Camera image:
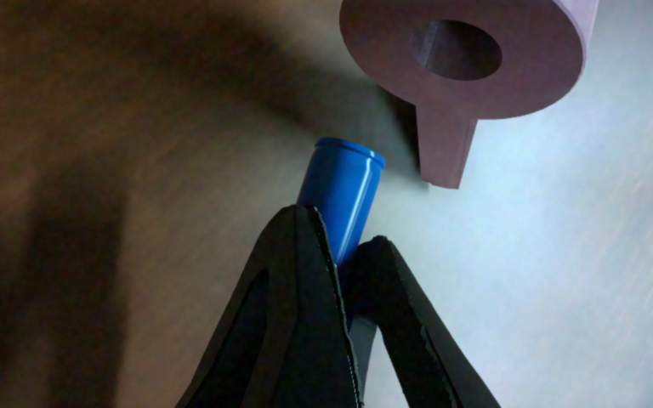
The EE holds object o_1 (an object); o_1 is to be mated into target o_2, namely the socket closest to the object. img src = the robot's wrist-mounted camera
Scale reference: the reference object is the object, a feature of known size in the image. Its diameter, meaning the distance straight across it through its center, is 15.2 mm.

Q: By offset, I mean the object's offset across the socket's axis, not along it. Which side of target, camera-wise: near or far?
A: Far.

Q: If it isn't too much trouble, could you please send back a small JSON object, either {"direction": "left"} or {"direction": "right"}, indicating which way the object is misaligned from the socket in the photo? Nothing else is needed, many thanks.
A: {"direction": "left"}

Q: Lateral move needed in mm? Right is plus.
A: 14.1 mm

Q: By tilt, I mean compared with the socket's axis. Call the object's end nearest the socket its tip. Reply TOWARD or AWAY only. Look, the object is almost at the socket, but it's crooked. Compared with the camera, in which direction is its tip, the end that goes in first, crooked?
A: TOWARD

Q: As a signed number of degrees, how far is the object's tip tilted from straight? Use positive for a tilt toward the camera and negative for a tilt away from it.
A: +10°
